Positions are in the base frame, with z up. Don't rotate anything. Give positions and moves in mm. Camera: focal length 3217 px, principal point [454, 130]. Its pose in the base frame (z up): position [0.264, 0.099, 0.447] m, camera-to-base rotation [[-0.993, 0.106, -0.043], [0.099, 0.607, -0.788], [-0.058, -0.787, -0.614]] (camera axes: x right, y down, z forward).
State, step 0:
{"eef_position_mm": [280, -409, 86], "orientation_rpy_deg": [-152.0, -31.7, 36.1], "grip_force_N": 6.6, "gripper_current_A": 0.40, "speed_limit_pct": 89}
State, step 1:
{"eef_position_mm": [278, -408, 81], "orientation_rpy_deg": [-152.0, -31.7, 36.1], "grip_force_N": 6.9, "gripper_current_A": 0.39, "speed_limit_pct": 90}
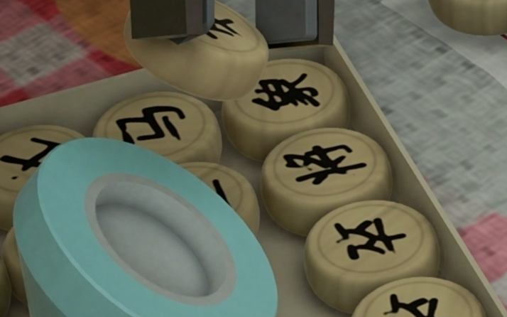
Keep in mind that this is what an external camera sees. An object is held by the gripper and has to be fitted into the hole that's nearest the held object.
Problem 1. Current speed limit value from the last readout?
90%
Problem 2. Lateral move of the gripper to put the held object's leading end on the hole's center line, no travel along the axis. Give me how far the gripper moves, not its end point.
[-9, 17, -7]
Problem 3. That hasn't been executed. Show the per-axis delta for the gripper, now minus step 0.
[-2, 1, -5]
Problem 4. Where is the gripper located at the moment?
[278, -408, 81]
